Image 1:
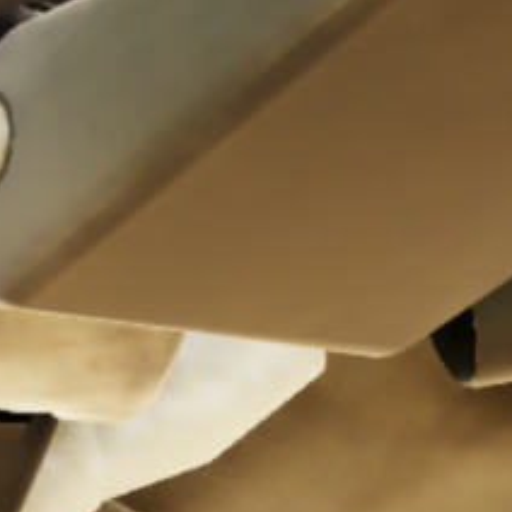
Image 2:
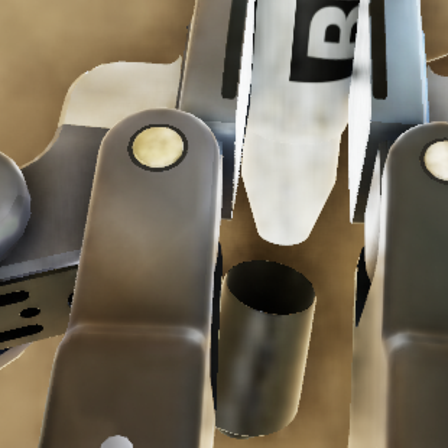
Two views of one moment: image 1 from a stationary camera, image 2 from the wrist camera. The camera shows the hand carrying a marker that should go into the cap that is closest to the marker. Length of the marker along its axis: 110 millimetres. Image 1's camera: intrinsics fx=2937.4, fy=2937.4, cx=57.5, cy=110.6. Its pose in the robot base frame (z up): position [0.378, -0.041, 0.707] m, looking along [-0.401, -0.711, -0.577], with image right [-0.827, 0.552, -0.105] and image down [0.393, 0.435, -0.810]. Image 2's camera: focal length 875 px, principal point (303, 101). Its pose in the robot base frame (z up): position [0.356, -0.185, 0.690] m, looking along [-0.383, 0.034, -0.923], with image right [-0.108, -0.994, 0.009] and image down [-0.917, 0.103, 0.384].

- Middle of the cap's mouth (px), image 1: (442, 285)
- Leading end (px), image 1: (300, 321)
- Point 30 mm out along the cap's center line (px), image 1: (44, 390)
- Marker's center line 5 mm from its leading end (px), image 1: (237, 343)
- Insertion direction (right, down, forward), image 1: [0.96, -0.24, 0.15]
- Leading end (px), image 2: (283, 231)
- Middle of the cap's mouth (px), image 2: (270, 287)
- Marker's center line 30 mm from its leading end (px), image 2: (300, 51)
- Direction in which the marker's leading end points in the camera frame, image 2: [-0.09, 0.92, 0.38]
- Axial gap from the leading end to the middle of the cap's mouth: 10.9 mm
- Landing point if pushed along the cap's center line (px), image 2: (269, 288)
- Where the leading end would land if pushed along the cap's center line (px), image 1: (443, 283)
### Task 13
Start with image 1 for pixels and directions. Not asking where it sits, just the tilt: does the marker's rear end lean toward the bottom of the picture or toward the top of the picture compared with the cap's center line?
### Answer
Down
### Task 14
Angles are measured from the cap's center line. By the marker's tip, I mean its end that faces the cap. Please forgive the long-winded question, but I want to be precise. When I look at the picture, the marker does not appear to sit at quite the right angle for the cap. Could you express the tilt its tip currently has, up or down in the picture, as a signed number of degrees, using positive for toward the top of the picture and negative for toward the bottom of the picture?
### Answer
+5°
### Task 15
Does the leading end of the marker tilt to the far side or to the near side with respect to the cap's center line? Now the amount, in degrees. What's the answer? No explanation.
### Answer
Far side, 6 deg
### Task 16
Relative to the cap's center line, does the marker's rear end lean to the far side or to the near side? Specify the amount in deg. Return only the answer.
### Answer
Near side, 6 deg
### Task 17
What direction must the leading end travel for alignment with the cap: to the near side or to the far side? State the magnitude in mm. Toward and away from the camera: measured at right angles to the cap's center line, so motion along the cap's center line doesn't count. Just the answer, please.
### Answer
Far side, 0.4 mm
